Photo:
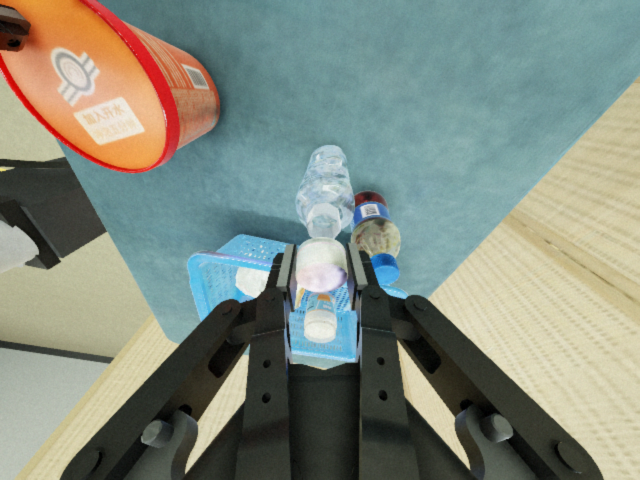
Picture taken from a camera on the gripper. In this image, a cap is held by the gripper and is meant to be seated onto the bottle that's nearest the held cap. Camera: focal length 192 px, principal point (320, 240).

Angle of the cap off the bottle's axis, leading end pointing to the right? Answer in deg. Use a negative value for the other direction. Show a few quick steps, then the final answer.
Leading end at (321, 254)
20 mm back along its center line: (321, 279)
If it were straight, that would be at (319, 276)
The difference has a component of 2.8 px to the right
At about 1.69 px/mm, that's 2.8 / 1.69 = 1.7 mm
Its tail end leans asin(1.7 / 20) = 5° that way, so its leading end points to the left
So: -5
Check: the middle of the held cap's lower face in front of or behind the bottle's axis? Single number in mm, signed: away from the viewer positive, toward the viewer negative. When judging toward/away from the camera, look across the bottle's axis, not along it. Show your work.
Leading end at (321, 254), bottle at (323, 228)
Gap along the axis ≈ 25.9 mm
Pushed straight on, it lands at (322, 232)
Its miss has a component of 4.0 px away from the viewer
Scale that way ≈ 1.07 px/mm
Offset = 4.0 / 1.07 = 3.7 mm
So: 3.7
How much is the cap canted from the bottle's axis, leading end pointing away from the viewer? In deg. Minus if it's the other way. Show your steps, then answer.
Leading end at (321, 254)
20 mm back along its center line: (321, 279)
If it were straight, that would be at (319, 276)
The difference has a component of 2.9 px away from the viewer
At about 1.14 px/mm, that's 2.9 / 1.14 = 2.5 mm
Its tail end leans asin(2.5 / 20) = 7° that way, so its leading end points toward the viewer
So: -7
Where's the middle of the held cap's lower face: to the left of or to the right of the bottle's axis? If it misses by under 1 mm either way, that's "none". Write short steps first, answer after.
Leading end at (321, 254), bottle at (323, 228)
Gap along the axis ≈ 25.9 mm
Pushed straight on, it lands at (322, 232)
Its miss has a component of 0.2 px to the left
Scale that way ≈ 1.3 px/mm
Offset = 0.2 / 1.3 = 0.2 mm
So: none
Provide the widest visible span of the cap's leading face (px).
48
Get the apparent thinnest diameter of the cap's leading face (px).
32
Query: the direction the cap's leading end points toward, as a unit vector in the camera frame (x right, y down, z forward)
[-0.02, -0.70, 0.71]
